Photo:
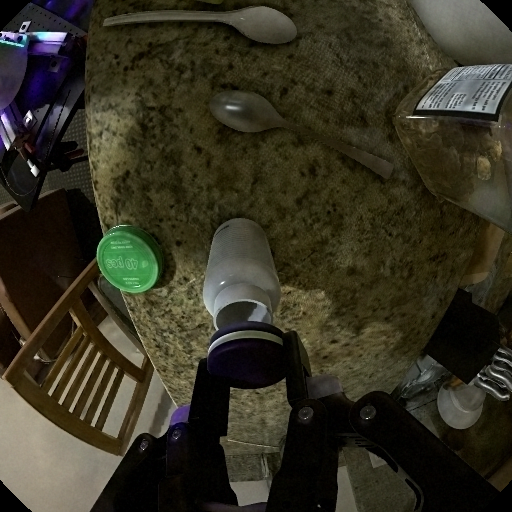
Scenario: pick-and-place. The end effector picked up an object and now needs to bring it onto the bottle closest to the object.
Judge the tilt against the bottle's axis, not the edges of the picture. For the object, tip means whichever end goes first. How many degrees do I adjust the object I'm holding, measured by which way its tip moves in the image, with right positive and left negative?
-2°
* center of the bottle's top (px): [243, 322]
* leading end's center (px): [249, 347]
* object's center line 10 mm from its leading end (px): [249, 363]
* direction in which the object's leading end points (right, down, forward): [-0.04, -0.49, 0.87]
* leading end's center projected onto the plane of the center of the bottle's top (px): [247, 321]
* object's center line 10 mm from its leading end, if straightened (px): [250, 363]
